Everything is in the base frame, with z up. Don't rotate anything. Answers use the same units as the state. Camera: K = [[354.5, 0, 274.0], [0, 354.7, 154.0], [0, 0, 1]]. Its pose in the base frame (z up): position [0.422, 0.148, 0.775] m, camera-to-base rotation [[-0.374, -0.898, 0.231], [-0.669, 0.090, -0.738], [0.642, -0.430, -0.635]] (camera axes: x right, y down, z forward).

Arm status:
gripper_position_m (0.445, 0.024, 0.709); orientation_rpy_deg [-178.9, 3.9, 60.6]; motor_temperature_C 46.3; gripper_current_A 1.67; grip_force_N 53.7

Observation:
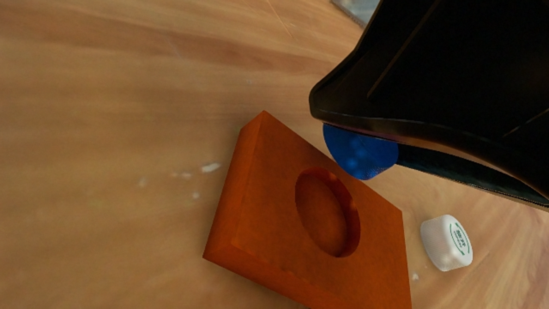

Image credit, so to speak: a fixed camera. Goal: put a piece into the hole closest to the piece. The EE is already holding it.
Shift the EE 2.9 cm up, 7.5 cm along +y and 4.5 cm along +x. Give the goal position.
(0.490, 0.099, 0.738)
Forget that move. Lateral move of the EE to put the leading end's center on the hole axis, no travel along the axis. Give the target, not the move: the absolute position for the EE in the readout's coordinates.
(0.425, 0.037, 0.709)
